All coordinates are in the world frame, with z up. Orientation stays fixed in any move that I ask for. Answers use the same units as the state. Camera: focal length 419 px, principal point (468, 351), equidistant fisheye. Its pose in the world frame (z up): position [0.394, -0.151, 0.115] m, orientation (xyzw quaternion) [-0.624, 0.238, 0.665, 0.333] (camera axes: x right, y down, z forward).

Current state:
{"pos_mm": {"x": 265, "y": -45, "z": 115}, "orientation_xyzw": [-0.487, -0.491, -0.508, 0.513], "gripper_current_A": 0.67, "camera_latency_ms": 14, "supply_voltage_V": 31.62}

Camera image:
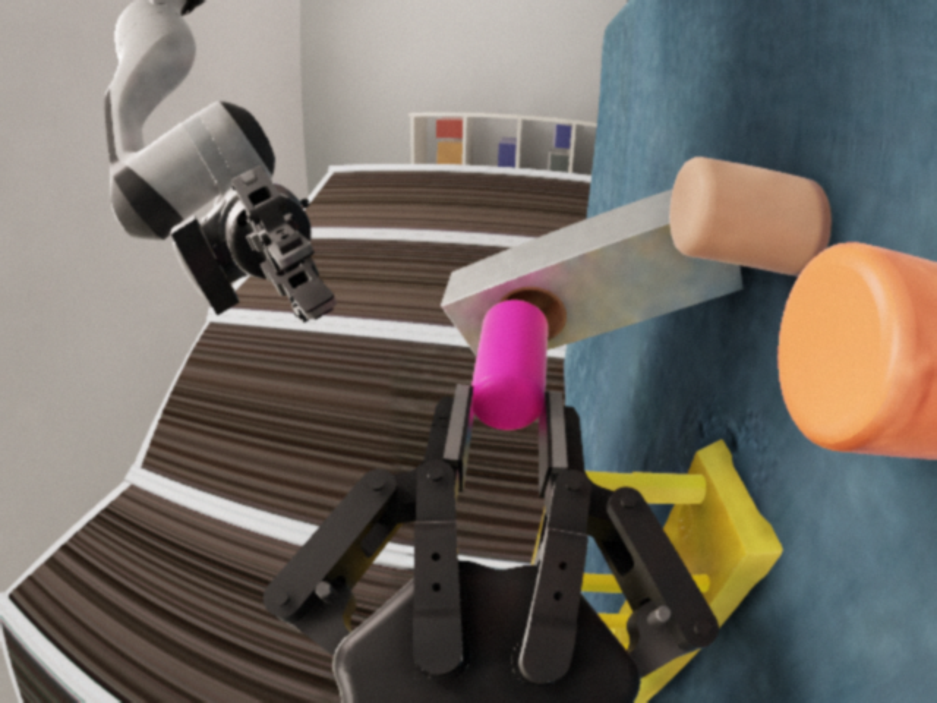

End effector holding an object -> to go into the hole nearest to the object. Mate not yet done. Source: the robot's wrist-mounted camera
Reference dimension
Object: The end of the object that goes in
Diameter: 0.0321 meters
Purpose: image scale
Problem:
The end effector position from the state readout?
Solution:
{"x": 265, "y": -45, "z": 115}

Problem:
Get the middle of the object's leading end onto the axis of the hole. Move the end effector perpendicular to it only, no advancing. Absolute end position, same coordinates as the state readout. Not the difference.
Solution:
{"x": 264, "y": -45, "z": 108}
